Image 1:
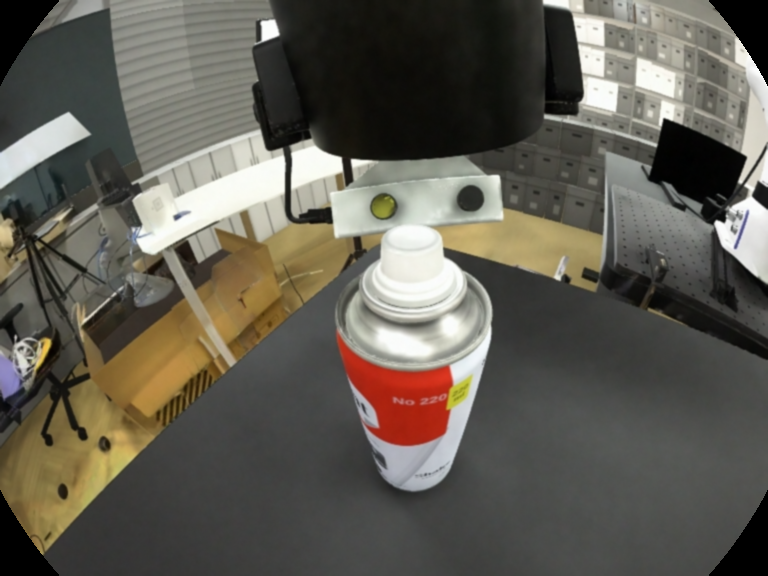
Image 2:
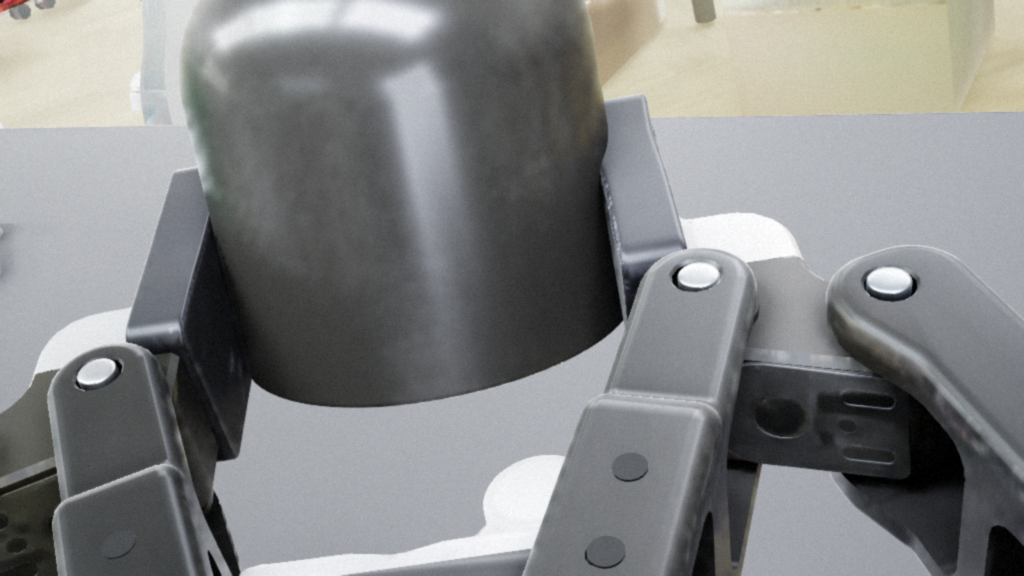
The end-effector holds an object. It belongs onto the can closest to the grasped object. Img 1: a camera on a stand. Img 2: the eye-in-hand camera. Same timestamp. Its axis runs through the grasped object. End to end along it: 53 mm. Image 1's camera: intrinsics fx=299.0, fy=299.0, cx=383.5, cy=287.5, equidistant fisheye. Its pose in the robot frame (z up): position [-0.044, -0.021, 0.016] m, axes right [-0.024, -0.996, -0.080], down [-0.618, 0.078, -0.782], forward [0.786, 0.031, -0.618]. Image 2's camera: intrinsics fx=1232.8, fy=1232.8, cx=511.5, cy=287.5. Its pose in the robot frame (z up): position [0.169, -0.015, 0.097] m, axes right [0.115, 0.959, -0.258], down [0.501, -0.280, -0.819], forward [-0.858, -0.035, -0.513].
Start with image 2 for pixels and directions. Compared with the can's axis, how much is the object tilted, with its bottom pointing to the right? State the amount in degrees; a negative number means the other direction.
-7.6
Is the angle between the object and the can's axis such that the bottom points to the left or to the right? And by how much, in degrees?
left, 7.6°
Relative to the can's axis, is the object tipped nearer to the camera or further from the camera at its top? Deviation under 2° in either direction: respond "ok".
further
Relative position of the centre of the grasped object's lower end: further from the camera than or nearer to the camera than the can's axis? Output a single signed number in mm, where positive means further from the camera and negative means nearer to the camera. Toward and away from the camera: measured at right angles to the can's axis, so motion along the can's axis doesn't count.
0.0
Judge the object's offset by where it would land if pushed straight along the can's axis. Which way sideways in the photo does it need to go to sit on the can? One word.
right
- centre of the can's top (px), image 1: x=411, y=236
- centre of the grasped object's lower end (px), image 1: x=425, y=110
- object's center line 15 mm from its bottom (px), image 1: x=416, y=48
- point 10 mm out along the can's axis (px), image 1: x=410, y=202
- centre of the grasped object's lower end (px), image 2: x=440, y=321
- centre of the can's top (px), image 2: x=534, y=489
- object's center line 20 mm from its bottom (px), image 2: x=412, y=179
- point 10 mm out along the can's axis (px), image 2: x=517, y=438
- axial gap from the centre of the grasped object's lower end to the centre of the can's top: 33.1 mm
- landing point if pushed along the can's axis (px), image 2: x=504, y=499
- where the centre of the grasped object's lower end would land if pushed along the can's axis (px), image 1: x=428, y=234
